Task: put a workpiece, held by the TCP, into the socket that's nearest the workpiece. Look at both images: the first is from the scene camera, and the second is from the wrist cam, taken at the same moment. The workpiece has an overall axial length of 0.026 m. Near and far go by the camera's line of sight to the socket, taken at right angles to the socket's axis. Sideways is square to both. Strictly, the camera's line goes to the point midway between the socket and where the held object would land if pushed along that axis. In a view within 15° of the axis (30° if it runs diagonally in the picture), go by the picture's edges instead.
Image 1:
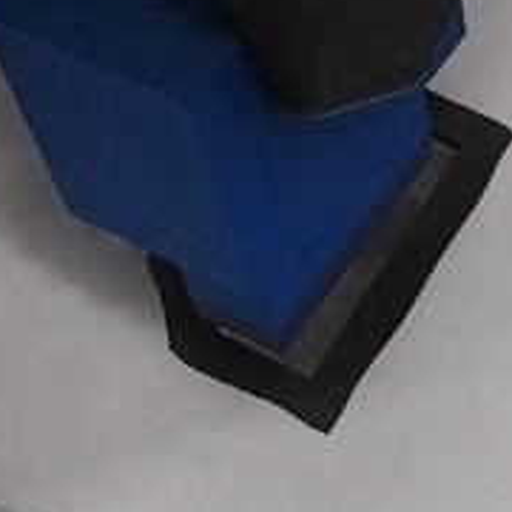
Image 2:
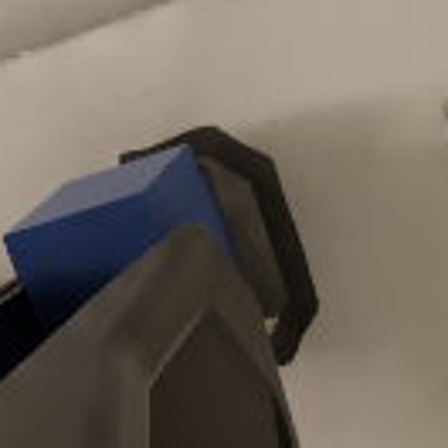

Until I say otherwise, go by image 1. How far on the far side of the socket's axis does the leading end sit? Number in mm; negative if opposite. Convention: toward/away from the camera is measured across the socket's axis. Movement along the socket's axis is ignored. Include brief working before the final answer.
Image 1: leading end at (304,225), socket at (318,223)
Image 2: leading end at (192,242), socket at (223,252)
Let g be the gap along the axis, d the offset away from image 1's camera, and s the offset to the right in image 1
s ≈ -0.9 mm
In image 1 it looks 0.0 mm out along the axis: 0.44 g + 0.9 d + 0.01 s = 0.0
In image 2 it looks 2.0 mm out along the axis: 0.44 g - 0.41 d + 0.8 s = 2.0
Solving: g = 4.3 mm, d = -2.1 mm
So: -2.1

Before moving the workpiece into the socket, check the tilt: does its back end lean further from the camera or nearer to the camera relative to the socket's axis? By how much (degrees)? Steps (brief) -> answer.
Leading end at (304,225)
10 mm back along its center line: (275,121)
If it were straight, that would be at (288,147)
The difference has a component of 29.5 px further from the camera
At about 16.07 px/mm, that's 29.5 / 16.07 = 1.8 mm
Its back end leans asin(1.8 / 10) = 10° that way, so its leading end points nearer to the camera
So: 10° further

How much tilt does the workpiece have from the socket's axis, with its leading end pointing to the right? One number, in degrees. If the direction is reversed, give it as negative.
2

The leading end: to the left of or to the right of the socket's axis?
Left
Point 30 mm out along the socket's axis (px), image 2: (77,343)
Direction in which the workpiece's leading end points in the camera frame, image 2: [0.24, -0.11, 0.97]
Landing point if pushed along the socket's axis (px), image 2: (209,232)
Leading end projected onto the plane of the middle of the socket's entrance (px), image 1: (311,255)

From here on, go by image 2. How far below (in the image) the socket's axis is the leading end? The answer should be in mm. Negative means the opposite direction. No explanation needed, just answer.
-2.2

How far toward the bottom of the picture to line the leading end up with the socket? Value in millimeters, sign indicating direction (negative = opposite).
2.2

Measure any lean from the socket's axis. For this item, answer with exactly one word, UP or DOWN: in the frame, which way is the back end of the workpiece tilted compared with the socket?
DOWN

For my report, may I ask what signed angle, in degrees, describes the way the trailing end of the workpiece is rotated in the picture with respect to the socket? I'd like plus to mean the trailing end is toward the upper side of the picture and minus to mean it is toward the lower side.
-8°
